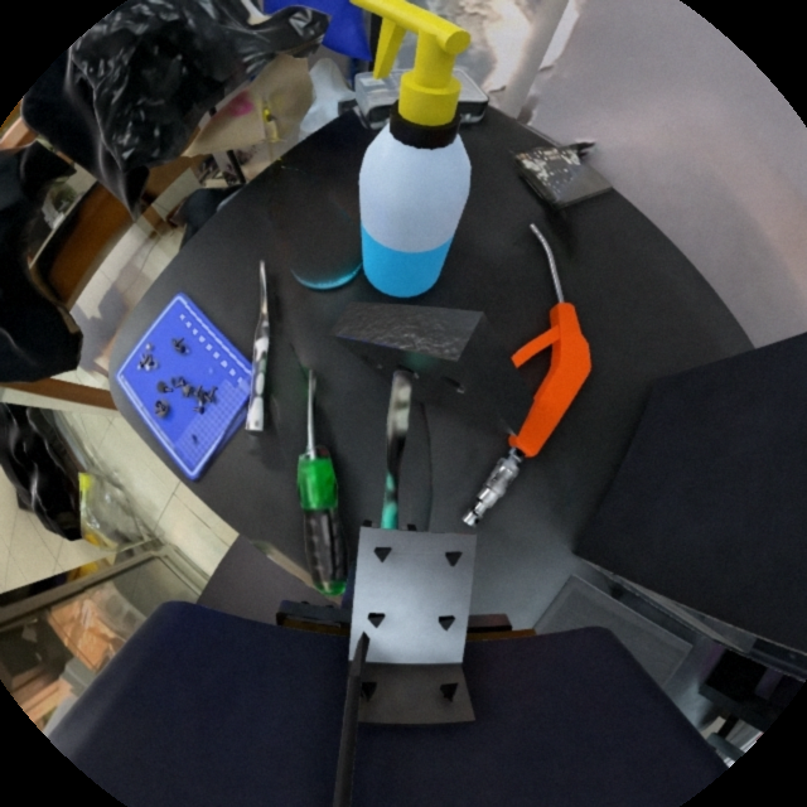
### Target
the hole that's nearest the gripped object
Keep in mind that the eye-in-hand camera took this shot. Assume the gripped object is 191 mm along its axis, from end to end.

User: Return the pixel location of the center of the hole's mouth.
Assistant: (407,371)
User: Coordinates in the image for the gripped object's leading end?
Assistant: (403,373)
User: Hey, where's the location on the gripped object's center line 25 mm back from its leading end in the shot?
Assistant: (398,416)
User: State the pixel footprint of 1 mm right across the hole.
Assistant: 1.7
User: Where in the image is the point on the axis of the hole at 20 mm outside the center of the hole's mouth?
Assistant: (390,400)
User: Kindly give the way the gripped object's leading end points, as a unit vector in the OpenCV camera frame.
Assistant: [0.13, -0.97, 0.19]
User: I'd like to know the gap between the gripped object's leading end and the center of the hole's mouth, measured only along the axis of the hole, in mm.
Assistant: 4
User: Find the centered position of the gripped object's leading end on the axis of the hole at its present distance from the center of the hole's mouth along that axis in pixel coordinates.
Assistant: (403,377)
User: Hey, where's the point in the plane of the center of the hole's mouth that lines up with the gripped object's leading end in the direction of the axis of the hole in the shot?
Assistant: (407,366)
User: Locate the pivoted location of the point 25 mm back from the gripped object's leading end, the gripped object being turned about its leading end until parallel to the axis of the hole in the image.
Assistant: (381,410)
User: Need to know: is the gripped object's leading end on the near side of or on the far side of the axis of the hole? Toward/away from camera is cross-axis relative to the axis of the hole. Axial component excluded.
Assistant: near side
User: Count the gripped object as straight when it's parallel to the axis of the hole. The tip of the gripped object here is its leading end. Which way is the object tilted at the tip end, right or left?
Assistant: Left
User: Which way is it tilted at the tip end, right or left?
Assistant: left
